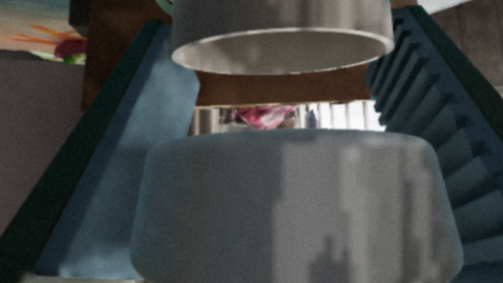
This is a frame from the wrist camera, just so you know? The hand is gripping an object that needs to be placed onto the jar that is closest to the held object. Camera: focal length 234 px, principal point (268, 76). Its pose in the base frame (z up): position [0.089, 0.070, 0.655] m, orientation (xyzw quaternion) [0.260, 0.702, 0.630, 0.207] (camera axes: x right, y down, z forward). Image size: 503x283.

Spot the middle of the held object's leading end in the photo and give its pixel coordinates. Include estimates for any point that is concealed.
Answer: (285, 150)

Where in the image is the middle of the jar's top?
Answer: (280, 61)

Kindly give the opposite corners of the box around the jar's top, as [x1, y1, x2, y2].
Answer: [170, 27, 394, 74]

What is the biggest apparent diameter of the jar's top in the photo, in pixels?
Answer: 225 px

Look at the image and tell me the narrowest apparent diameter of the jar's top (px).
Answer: 46 px

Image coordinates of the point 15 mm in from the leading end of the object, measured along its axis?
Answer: (288, 237)

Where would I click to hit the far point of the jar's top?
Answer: (281, 74)

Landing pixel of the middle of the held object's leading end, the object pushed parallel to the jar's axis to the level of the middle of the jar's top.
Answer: (281, 61)

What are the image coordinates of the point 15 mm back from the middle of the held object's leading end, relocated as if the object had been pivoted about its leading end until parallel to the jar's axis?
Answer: (288, 229)

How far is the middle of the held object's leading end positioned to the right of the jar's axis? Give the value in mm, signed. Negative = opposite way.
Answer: 0.2

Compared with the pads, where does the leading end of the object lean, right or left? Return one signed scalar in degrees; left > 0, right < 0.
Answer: -0.2

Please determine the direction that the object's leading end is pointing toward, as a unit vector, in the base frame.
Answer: [0.16, 0.23, -0.96]

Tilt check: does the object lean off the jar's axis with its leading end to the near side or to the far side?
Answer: far side

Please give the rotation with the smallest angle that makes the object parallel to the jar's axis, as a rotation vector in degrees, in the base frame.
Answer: [-14, 9, 0]

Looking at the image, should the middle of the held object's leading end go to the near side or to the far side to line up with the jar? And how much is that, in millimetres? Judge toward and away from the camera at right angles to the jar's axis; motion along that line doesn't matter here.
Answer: near side, 0.3 mm

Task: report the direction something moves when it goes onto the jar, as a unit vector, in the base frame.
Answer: [0.00, 0.00, -1.00]

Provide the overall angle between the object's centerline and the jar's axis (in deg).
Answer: 16.3 deg
